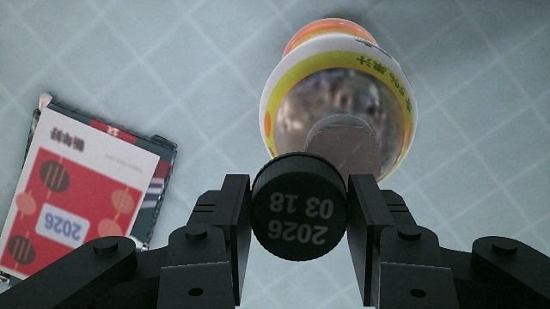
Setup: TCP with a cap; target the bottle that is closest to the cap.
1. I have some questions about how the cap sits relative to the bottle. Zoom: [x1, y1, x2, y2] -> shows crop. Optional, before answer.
[200, 50, 440, 290]
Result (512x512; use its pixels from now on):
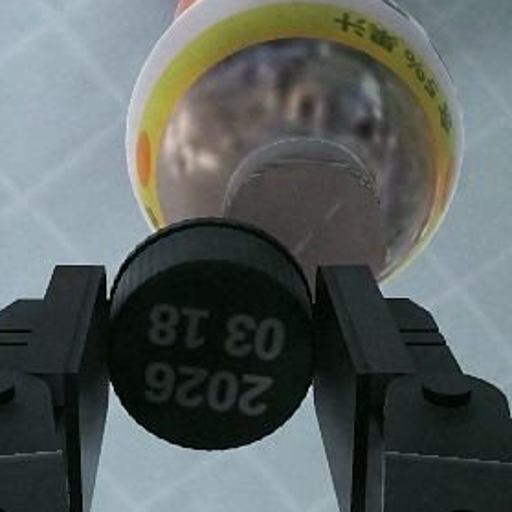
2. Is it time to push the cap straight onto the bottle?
Not yet. Swing the cap's back end 2.6 degrees left, pivoting on its leading end. Shift the cap 14 mm right and 9 mm to the near side. Then slide it straight on.
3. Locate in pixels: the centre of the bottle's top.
(304,244)
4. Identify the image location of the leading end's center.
(210,313)
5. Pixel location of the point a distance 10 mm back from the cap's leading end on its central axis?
(211,340)
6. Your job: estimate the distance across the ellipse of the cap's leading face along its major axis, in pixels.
206
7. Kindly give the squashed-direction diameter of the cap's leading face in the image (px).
189
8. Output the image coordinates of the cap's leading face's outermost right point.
(313,310)
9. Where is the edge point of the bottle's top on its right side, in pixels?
(389,242)
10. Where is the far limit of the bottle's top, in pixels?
(304,321)
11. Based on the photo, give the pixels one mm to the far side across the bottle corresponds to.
6.3
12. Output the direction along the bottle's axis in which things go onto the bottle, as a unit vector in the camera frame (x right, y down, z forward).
[0.08, -0.31, 0.95]
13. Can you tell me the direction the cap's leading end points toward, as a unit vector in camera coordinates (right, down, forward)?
[0.03, -0.31, 0.95]
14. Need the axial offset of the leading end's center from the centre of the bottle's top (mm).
6
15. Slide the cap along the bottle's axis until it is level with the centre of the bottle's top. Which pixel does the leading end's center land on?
(211,298)
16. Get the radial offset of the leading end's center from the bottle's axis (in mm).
17
